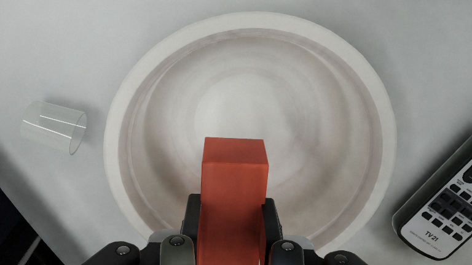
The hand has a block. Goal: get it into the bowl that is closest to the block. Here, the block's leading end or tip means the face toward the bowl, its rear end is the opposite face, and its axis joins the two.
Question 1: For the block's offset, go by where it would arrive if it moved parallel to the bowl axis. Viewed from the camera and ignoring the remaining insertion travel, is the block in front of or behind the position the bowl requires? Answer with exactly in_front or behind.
behind

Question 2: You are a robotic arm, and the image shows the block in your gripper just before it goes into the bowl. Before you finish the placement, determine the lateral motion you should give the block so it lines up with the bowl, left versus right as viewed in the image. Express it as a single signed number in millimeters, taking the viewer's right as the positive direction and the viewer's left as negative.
+13 mm

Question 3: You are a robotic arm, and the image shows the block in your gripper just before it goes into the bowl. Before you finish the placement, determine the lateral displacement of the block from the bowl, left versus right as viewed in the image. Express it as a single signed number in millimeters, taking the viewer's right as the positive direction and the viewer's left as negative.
-13 mm

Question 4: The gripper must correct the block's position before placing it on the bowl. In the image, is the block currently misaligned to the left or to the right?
To the left
